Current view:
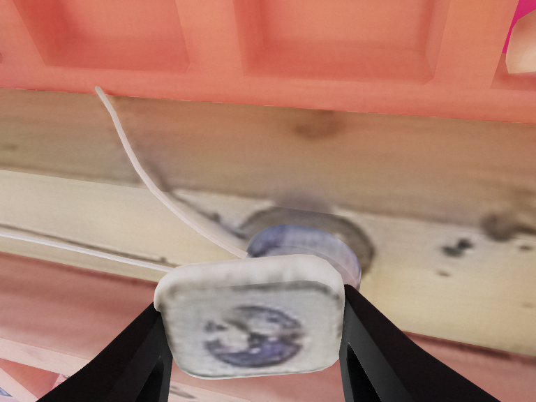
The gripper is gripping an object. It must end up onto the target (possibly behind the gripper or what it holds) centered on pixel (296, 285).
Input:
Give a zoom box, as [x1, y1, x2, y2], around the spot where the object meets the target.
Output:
[140, 82, 460, 402]
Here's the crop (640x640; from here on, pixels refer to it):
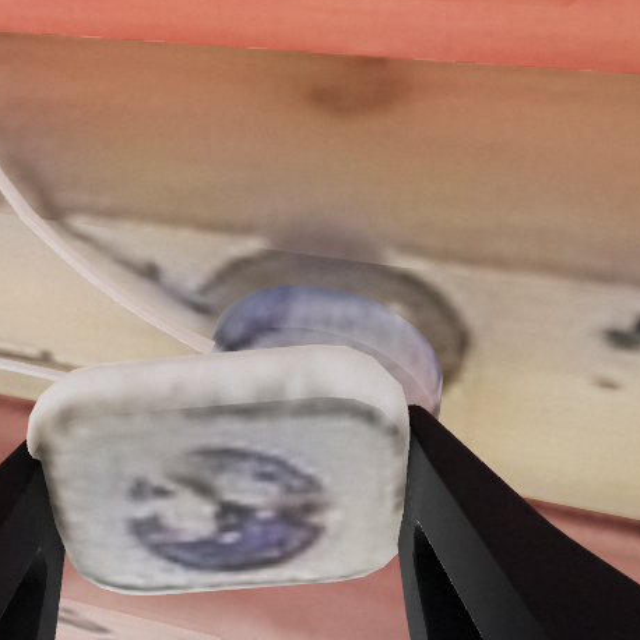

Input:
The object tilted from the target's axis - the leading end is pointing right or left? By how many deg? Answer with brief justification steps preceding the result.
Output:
Leading end at (227,444)
10 mm back along its center line: (226,508)
If it were straight, that would be at (206,513)
The difference has a component of 18.8 px right
At about 8.1 px/mm, that's 18.8 / 8.1 = 2.3 mm
Its rear end leans asin(2.3 / 10) = 13° that way, so its leading end points left
Answer: 13 degrees left

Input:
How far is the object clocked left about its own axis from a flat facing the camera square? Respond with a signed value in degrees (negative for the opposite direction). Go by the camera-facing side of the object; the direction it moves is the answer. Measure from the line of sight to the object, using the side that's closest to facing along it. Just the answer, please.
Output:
+7

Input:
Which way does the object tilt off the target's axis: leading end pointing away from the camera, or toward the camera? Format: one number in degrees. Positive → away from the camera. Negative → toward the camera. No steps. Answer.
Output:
+12

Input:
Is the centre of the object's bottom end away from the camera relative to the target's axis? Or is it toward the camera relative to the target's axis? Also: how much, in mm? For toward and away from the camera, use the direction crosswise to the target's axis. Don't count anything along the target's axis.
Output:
5.9 mm toward

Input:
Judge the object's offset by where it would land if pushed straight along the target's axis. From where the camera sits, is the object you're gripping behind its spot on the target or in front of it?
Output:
In front

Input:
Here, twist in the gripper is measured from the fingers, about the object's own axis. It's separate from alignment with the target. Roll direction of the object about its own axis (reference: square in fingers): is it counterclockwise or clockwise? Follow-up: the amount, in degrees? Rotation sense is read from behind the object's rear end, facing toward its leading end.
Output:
6 degrees counterclockwise

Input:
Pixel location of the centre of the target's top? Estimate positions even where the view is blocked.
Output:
(313,406)

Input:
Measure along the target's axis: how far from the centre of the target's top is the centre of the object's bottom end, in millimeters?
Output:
12.9 mm

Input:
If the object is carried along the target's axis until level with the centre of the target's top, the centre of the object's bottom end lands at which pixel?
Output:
(251,365)

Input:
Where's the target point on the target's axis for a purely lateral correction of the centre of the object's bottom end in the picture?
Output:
(294,485)

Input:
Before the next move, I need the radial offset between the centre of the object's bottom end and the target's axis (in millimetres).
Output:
11.7
